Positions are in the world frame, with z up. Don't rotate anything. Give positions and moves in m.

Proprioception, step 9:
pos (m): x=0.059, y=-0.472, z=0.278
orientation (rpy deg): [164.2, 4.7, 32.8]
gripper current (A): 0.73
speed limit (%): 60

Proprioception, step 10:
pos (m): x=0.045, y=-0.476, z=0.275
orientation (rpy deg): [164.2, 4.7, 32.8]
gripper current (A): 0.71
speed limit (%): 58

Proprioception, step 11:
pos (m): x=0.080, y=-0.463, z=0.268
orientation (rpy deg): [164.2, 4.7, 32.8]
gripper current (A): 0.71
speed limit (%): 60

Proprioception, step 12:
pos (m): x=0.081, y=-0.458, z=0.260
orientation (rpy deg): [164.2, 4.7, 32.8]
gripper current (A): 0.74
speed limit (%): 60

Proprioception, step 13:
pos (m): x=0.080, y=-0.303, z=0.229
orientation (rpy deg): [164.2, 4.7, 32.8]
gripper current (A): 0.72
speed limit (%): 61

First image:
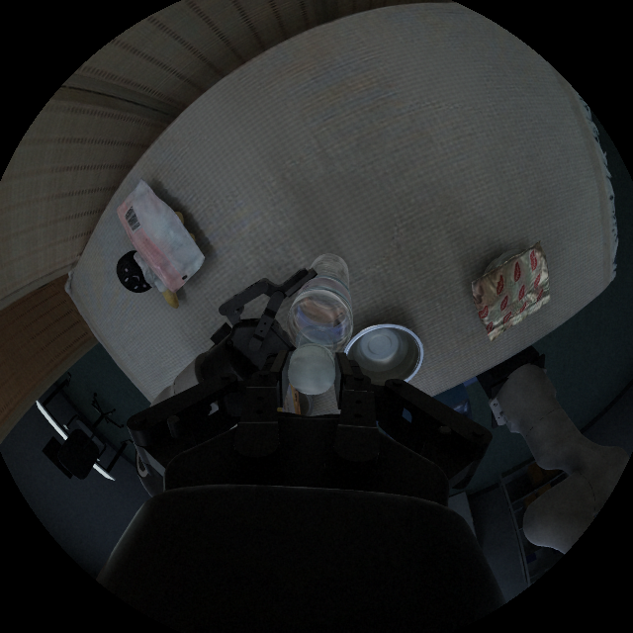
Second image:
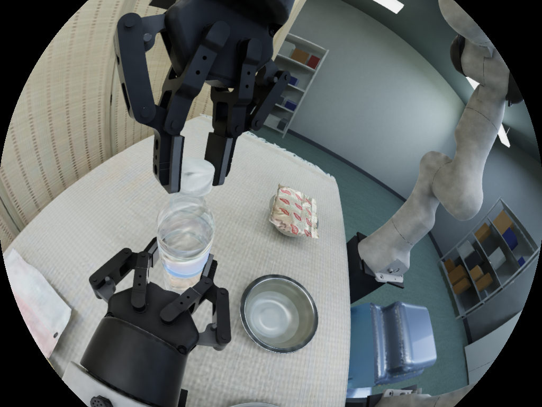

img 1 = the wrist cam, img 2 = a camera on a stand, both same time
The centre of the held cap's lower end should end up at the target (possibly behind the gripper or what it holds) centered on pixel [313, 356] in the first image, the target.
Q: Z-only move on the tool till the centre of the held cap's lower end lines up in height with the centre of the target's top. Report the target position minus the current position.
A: x=0.000, y=0.000, z=-0.005
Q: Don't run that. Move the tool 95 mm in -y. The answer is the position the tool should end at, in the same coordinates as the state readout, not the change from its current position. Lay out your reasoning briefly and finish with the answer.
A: Now at x=0.080, y=-0.303, z=0.229
Move by x=0.000, y=-0.095, z=0.000
x: 0.080 + 0.000 = 0.080
y: -0.303 - 0.095 = -0.398
z: 0.229 + 0.000 = 0.229
So: x=0.080, y=-0.398, z=0.229
